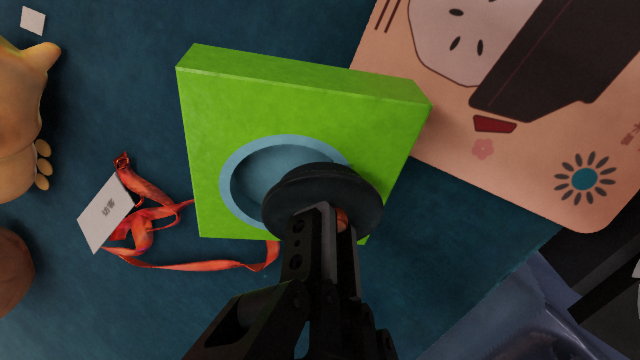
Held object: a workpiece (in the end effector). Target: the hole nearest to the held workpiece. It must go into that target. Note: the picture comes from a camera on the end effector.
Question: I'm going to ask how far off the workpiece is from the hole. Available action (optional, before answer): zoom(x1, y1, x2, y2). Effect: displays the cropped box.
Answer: zoom(170, 20, 490, 340)
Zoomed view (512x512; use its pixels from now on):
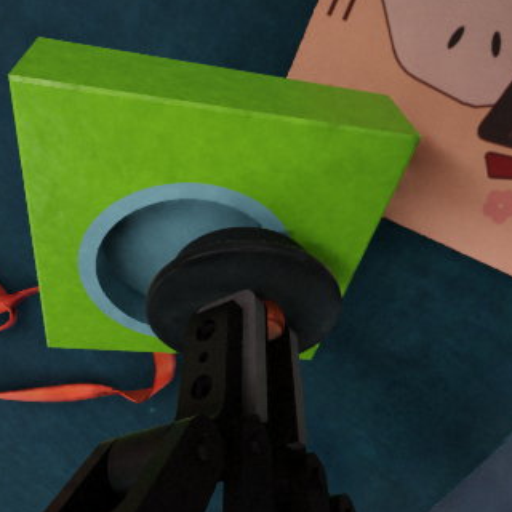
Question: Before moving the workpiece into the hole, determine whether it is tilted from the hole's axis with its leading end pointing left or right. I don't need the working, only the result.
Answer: right
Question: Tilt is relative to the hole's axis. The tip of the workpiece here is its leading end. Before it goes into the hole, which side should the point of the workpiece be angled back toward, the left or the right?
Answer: It should be angled back toward the left.
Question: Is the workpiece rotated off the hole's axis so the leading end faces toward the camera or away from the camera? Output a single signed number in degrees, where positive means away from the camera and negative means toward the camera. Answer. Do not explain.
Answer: -4
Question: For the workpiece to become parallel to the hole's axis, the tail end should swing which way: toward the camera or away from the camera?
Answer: toward
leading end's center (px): (242, 278)
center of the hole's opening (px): (189, 273)
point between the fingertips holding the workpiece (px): (246, 339)
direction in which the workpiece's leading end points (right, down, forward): [-0.03, -0.72, 0.69]
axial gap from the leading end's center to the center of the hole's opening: 4.4 mm
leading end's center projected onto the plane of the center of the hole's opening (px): (241, 269)
